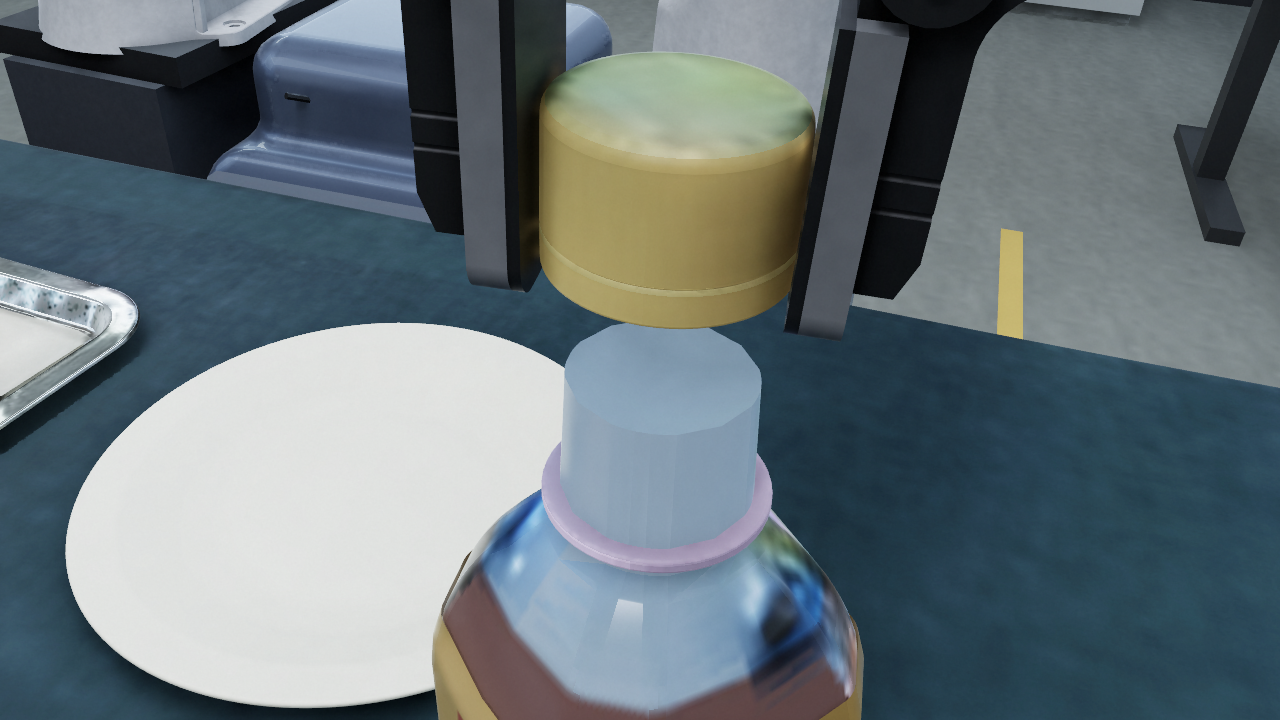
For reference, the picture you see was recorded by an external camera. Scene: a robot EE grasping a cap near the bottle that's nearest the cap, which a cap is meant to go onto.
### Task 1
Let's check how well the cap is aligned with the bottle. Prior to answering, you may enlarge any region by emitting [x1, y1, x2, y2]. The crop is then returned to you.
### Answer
[390, 60, 920, 590]
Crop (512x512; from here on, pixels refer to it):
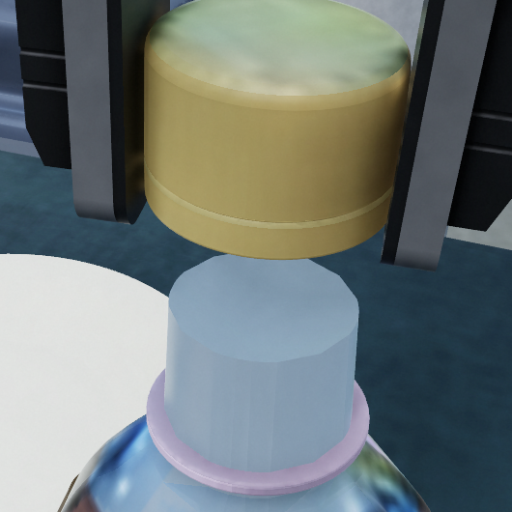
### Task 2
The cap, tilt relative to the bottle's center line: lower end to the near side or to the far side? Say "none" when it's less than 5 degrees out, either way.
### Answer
none
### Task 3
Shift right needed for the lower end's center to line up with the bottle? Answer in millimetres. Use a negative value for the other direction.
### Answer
0.3
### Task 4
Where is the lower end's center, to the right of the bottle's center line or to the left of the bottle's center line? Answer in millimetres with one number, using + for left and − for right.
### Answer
0.3
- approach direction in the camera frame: [-0.04, 0.82, 0.57]
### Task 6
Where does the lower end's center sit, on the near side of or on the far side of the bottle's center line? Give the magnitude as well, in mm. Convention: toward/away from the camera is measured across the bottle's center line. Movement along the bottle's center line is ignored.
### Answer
2.1 mm to the near side
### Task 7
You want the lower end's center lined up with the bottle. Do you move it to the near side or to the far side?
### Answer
far side
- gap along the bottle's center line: 19.2 mm
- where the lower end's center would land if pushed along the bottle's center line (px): (261, 310)
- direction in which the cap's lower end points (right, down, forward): [-0.05, 0.81, 0.59]
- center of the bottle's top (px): (263, 302)
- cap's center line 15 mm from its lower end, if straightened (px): (276, 83)
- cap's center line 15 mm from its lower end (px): (277, 83)
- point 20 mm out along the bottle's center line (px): (272, 178)
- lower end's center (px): (269, 191)
